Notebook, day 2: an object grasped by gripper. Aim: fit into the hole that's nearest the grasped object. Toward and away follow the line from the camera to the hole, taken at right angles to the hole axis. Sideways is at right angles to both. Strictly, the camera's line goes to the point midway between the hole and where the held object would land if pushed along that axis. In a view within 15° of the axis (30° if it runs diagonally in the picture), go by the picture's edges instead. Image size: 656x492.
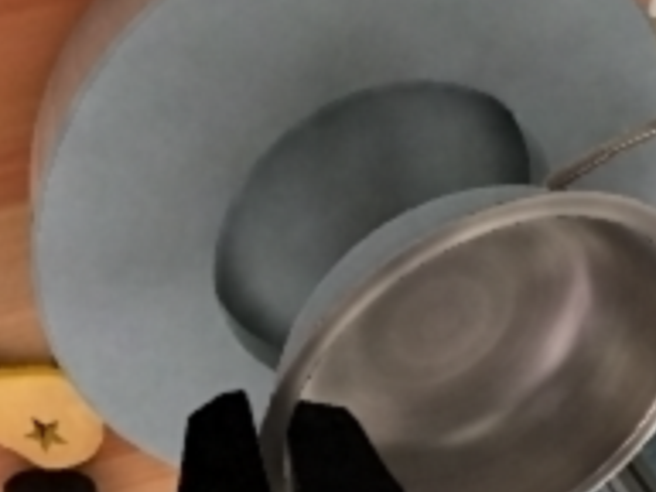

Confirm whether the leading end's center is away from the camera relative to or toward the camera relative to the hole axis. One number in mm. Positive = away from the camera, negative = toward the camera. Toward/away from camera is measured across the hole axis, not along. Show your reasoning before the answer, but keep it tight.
Leading end at (439, 320), hole at (393, 249)
Gap along the axis ≈ 13.9 mm
Pushed straight in, it lands at (414, 282)
Its miss has a component of 38.7 px away from the camera
Scale that way ≈ 3.39 px/mm
Offset = 38.7 / 3.39 = 11.4 mm
=> 11.4
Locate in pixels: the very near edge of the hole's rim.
(305, 116)
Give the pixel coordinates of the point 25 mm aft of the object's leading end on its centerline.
(493, 399)
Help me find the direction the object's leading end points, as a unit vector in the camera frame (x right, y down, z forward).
[-0.39, -0.64, 0.66]
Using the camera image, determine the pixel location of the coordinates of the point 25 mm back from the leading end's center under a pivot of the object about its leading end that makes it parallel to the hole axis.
(491, 400)
